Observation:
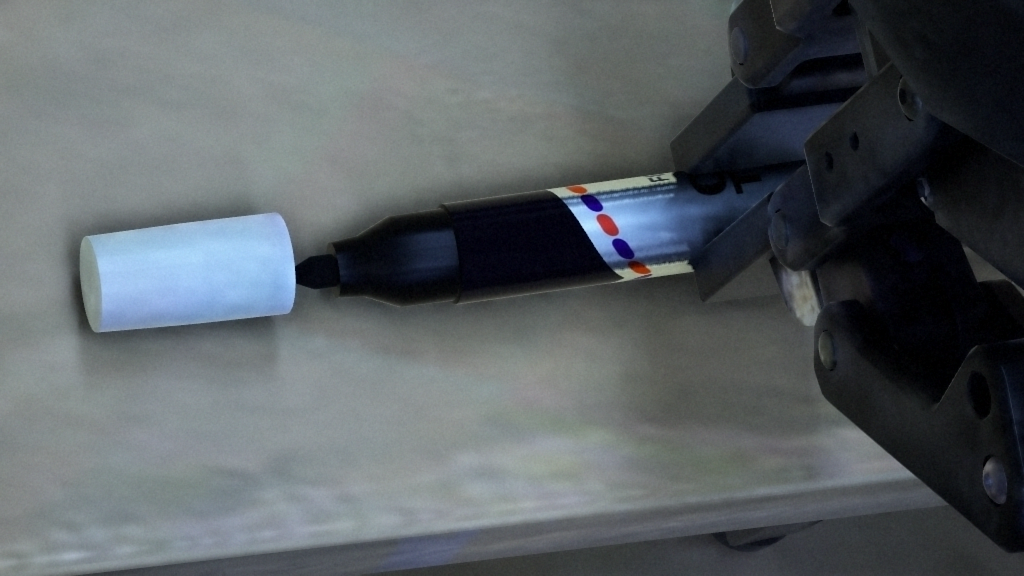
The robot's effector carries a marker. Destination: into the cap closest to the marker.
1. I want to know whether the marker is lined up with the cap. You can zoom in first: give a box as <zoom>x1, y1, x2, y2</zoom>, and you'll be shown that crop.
<zoom>200, 80, 470, 350</zoom>
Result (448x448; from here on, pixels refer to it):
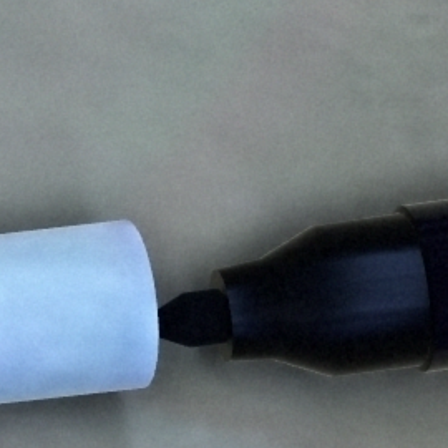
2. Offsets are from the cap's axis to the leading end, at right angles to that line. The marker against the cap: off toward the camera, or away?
away
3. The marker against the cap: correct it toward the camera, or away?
toward the camera
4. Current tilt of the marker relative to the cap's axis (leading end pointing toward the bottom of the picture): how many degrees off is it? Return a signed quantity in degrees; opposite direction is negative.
1
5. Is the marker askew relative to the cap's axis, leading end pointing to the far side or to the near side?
Far side
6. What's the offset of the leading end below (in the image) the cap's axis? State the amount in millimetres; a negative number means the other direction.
2.0
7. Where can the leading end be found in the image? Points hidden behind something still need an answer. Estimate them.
(148, 325)
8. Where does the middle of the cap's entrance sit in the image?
(134, 303)
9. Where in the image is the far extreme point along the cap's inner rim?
(113, 306)
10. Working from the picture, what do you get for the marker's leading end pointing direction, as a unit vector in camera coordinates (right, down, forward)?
[-0.95, 0.13, -0.27]
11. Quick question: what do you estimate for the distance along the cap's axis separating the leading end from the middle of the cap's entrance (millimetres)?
1.4 mm
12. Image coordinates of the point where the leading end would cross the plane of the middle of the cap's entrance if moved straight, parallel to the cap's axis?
(133, 327)
